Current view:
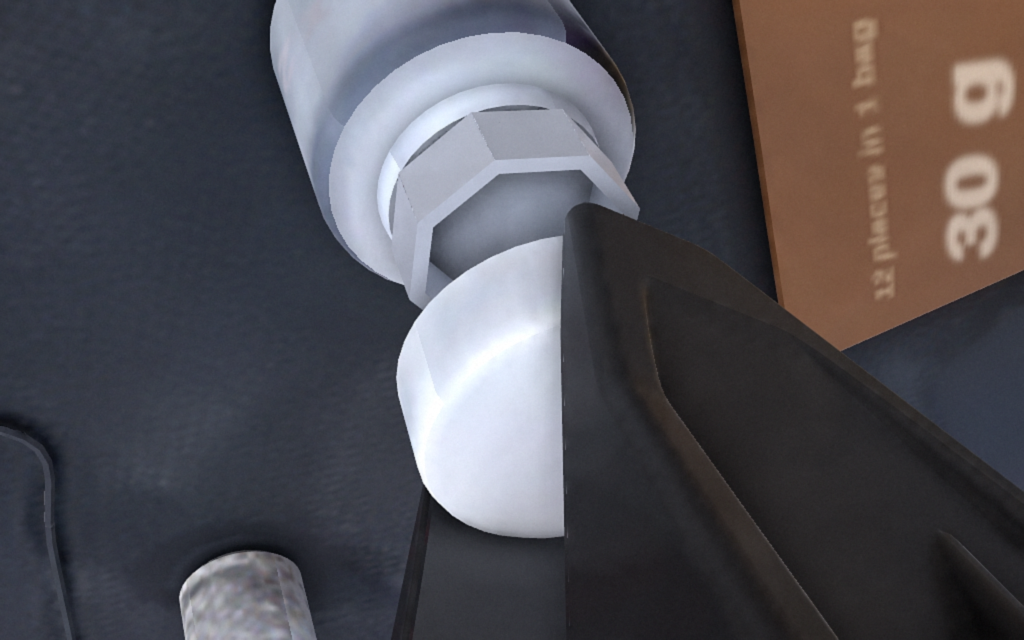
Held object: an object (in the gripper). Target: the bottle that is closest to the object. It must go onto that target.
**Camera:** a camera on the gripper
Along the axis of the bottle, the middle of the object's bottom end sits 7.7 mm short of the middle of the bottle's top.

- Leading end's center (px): (547, 345)
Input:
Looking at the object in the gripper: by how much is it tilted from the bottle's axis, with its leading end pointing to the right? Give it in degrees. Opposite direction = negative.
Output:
2
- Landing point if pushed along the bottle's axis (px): (521, 288)
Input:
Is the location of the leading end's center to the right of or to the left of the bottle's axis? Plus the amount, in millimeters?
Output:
Left, 2 mm
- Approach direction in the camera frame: [-0.29, -0.65, 0.70]
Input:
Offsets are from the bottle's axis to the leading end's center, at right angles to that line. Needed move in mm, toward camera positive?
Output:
4 mm
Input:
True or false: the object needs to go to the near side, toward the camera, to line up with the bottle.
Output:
True
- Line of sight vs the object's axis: 47°
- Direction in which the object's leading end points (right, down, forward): [-0.25, -0.67, 0.70]
